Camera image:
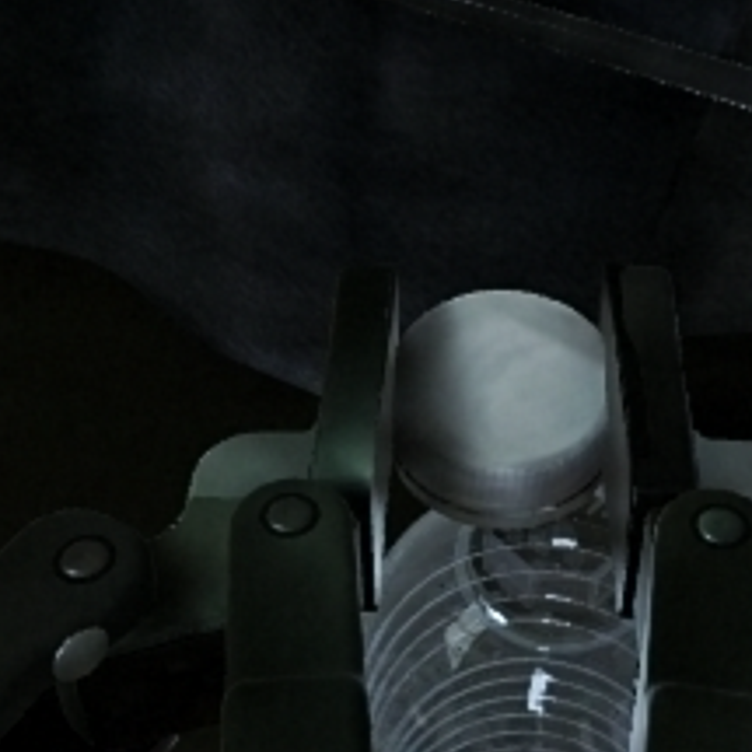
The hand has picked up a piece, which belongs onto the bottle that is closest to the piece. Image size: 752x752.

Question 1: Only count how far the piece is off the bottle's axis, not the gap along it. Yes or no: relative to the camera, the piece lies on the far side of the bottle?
No
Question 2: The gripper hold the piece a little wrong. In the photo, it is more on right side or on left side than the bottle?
Left side
